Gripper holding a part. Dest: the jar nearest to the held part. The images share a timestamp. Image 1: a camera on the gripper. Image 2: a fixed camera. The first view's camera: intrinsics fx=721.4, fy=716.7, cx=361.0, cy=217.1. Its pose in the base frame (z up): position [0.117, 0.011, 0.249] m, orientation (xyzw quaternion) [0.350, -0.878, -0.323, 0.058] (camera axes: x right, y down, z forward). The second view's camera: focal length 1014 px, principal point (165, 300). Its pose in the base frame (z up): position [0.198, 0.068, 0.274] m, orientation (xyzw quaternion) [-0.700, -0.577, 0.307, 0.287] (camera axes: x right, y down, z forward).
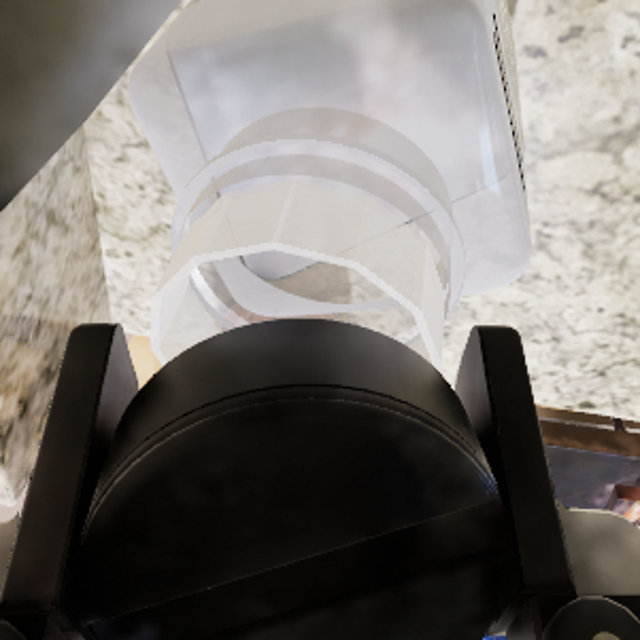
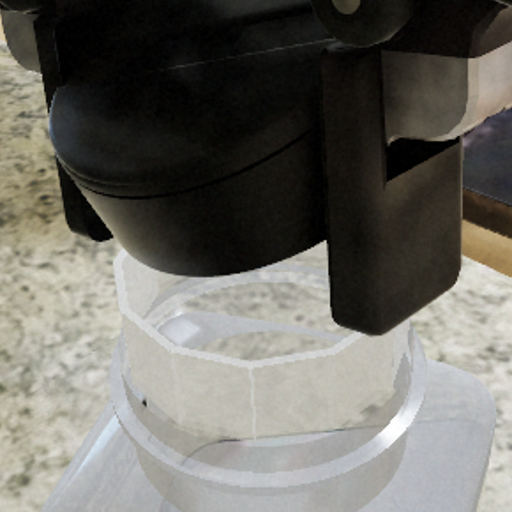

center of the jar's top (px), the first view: (291, 356)
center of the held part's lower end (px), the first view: (296, 474)
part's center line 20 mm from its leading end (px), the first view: (300, 587)
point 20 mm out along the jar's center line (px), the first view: (262, 466)
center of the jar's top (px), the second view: (259, 262)
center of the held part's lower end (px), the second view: (264, 147)
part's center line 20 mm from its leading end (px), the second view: (208, 43)
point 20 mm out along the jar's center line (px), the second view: (254, 154)
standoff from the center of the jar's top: 16 mm
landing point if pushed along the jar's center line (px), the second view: (268, 232)
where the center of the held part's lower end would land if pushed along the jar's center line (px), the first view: (315, 386)
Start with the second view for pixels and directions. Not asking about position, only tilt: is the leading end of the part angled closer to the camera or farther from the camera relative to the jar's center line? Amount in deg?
farther, 5 degrees
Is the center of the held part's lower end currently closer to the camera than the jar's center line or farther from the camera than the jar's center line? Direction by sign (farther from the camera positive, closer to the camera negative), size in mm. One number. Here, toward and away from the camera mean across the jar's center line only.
+8
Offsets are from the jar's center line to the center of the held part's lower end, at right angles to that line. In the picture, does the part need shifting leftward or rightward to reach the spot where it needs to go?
It needs shifting leftward.
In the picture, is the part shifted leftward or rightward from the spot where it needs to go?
It's shifted rightward.
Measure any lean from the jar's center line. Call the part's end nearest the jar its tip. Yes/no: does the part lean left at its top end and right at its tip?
yes
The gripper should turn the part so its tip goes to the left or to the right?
So the tip goes to the left.
